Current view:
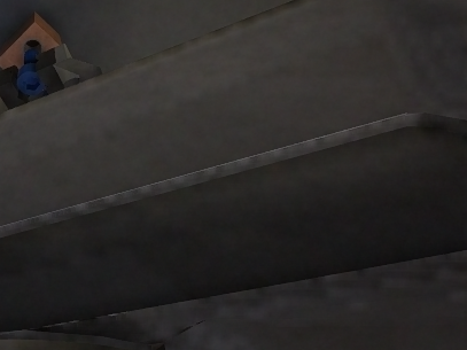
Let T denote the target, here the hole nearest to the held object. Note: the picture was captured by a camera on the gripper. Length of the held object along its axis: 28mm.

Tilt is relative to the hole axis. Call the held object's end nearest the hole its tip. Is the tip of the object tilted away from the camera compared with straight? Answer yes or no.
no

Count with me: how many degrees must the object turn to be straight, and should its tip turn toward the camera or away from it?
6 degrees, away from the camera.

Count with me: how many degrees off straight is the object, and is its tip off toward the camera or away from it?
6 degrees, toward the camera.

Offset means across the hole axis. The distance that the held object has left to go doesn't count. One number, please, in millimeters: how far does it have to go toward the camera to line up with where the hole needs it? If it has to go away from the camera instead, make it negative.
+3.3 mm

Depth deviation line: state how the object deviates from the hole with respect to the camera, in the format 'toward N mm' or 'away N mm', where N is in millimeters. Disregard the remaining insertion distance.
away 3.3 mm
